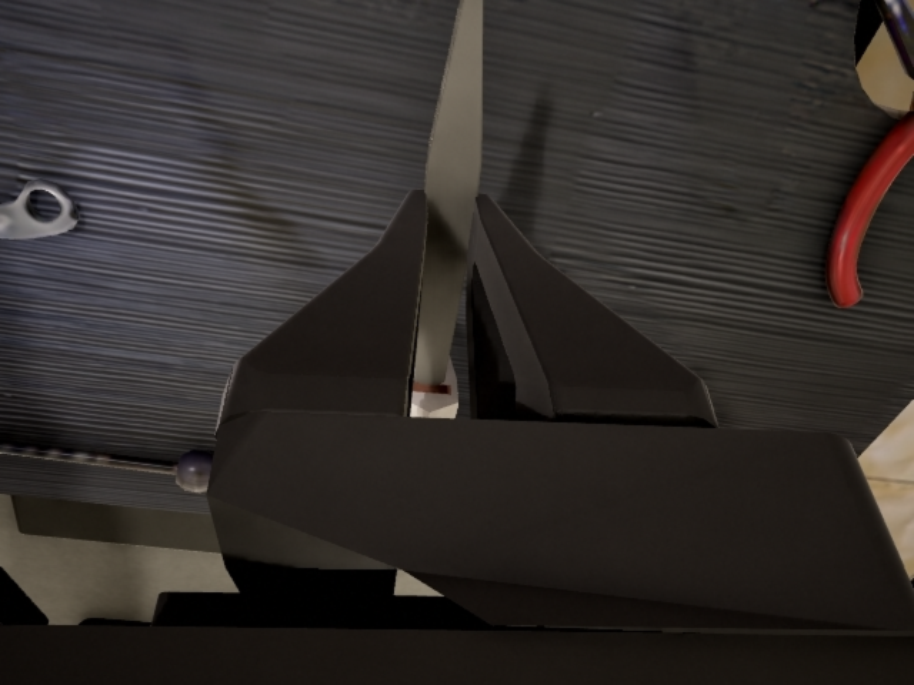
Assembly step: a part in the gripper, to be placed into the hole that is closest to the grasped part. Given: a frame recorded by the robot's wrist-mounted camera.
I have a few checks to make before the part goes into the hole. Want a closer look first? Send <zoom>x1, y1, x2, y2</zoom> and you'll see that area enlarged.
<zoom>360, 290, 510, 440</zoom>
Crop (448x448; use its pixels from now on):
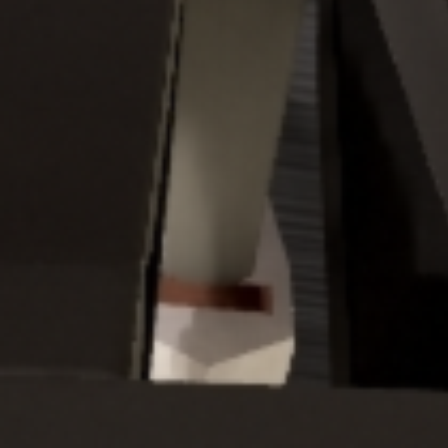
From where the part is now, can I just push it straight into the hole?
No. Swing the part's back end 3° to the right and 10° away from the viewer, pivoting on its leading end. Shift the part 1.7 mm toward the viewer. Then push it straight in.
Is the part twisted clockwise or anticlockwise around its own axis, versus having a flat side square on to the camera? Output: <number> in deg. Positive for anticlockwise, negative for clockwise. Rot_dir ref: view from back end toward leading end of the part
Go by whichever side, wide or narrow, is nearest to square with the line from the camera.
4
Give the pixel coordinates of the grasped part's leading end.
[207, 275]
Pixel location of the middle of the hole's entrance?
[206, 293]
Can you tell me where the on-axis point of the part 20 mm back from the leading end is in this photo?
[223, 129]
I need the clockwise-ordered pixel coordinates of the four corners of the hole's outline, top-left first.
[149, 275], [261, 286], [263, 311], [149, 301]
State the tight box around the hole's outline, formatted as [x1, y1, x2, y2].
[149, 275, 263, 311]
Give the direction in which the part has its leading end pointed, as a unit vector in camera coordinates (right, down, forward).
[-0.09, 0.63, 0.77]
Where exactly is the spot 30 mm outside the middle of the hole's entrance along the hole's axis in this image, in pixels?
[262, 26]
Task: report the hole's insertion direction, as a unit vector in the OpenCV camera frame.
[-0.17, 0.74, 0.65]
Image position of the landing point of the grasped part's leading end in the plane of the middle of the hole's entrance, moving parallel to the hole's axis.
[206, 280]
